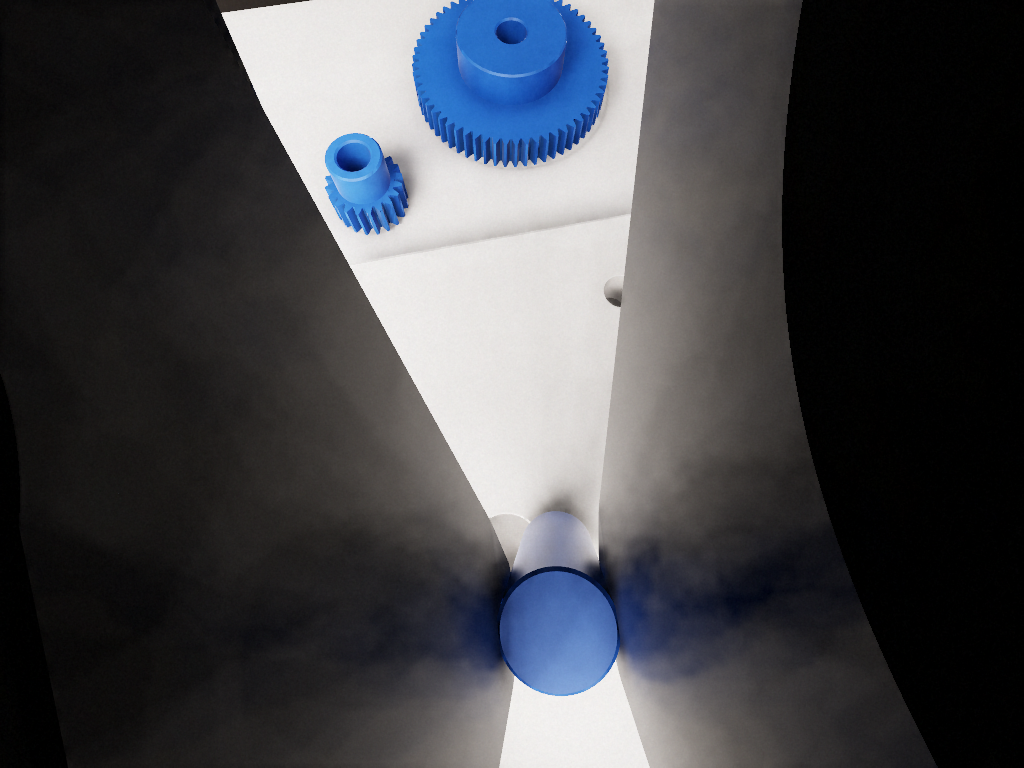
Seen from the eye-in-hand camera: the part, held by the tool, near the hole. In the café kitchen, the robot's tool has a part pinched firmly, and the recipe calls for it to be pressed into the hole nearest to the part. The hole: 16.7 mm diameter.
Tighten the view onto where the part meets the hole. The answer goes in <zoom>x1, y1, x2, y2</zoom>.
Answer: <zoom>420, 450, 680, 710</zoom>
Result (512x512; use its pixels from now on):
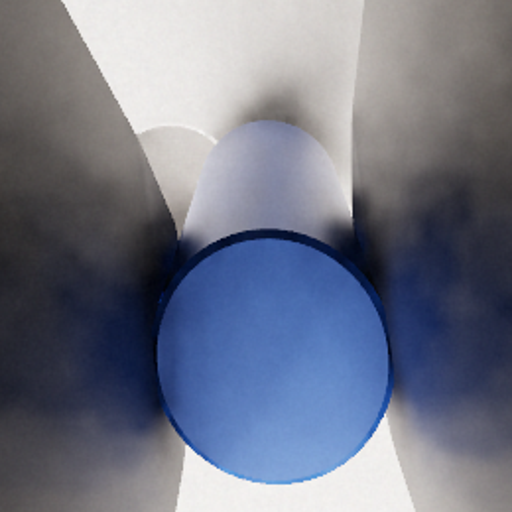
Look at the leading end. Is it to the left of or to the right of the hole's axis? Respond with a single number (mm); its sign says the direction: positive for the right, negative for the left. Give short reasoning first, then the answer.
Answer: Leading end at (268, 190), hole at (171, 198)
Gap along the axis ≈ 3.6 mm
Pushed straight in, it lands at (265, 189)
Its miss has a component of 94.0 px to the right
Scale that way ≈ 8.4 px/mm
Offset = 94.0 / 8.4 = 11.2 mm
Answer: +11.2
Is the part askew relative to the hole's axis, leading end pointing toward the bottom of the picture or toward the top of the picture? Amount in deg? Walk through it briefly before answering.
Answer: Leading end at (268, 190)
30 mm back along its center line: (270, 268)
If it were straight, that would be at (306, 212)
The difference has a component of 56.4 px toward the bottom of the picture
At about 12.43 px/mm, that's 56.4 / 12.43 = 4.5 mm
Its tail end leans asin(4.5 / 30) = 9° that way, so its leading end points toward the top of the picture
Answer: 9 deg up
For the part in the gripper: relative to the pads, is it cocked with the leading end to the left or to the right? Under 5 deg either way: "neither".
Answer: neither
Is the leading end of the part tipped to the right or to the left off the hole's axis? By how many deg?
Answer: 6 deg right
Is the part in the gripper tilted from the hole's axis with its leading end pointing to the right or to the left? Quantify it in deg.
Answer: 6 deg right
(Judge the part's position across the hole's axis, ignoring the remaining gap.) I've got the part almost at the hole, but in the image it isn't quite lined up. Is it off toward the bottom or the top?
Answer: top
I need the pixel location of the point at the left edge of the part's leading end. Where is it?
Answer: (199, 189)
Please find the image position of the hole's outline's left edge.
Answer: (100, 198)
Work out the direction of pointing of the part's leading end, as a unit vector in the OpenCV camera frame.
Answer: [0.08, 0.10, 0.99]
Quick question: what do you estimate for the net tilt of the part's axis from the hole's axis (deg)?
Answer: 11
